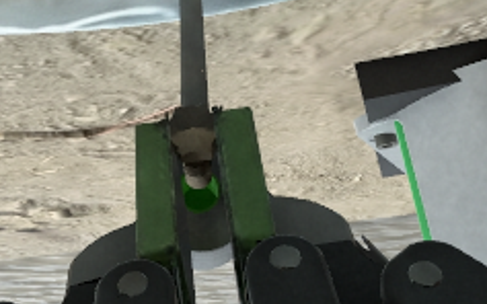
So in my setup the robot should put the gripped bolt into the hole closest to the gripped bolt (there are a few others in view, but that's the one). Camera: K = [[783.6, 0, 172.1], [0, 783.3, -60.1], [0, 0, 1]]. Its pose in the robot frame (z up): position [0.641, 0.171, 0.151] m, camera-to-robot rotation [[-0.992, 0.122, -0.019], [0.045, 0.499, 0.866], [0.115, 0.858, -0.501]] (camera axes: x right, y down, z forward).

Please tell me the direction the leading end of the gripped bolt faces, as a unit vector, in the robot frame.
[-0.01, 0.99, 0.14]

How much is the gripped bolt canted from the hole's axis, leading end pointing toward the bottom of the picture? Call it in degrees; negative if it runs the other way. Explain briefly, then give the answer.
Leading end at (198, 176)
20 mm back along its center line: (194, 138)
If it were straight, that would be at (197, 152)
The difference has a component of 14.3 px toward the top of the picture
At about 5.01 px/mm, that's 14.3 / 5.01 = 2.9 mm
Its back end leans asin(2.9 / 20) = 8° that way, so its leading end points toward the bottom of the picture
=> 8

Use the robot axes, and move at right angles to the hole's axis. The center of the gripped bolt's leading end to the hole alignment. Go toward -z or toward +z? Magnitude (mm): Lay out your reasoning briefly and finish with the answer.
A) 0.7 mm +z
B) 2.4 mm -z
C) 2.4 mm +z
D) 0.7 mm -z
Move to the right ≈ -0.1 mm, along [-0.99, 0.00, 0.12]
Move toward the bottom of the picture ≈ 2.4 mm, along [0.12, 0.00, 0.99]
z: -0.1 × 0.12 + 2.4 × 0.99 = 2.4 mm
=> C

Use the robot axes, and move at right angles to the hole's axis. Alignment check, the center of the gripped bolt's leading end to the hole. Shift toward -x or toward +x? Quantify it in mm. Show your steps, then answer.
Move to the right ≈ -0.1 mm, along [-0.99, 0.00, 0.12]
Move toward the bottom of the picture ≈ 2.4 mm, along [0.12, 0.00, 0.99]
x: -0.1 × -0.99 + 2.4 × 0.12 = 0.4 mm
=> +x, 0.4 mm

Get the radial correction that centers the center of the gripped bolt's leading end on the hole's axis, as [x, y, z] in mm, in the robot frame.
[0.4, 0.0, 2.3]

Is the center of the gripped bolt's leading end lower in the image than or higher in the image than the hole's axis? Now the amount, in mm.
higher, 2.4 mm
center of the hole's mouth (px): (198, 190)
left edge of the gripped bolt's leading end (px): (185, 176)
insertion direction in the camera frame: [0.05, 0.50, 0.87]
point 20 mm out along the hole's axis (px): (196, 167)
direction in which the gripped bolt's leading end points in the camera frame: [0.07, 0.62, 0.78]

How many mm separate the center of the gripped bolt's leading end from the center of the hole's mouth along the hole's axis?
Unclear when looking along the axis: roughly 0 to 9 mm. A look from the side would settle it.
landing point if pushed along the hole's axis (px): (198, 179)
